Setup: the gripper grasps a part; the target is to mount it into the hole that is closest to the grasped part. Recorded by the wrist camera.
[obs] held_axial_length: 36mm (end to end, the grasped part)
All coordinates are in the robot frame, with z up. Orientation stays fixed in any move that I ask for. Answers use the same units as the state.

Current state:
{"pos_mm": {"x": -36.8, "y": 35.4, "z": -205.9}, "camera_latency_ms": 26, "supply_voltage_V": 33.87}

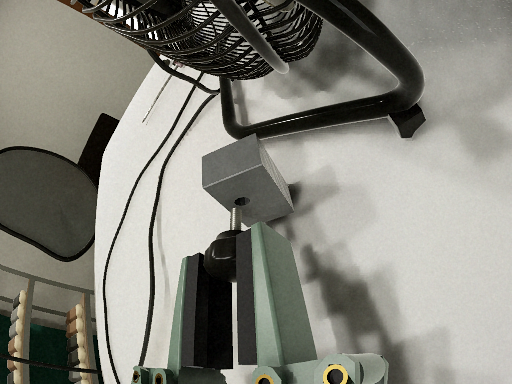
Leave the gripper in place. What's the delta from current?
{"x": 0.0, "y": 0.0, "z": 0.0}
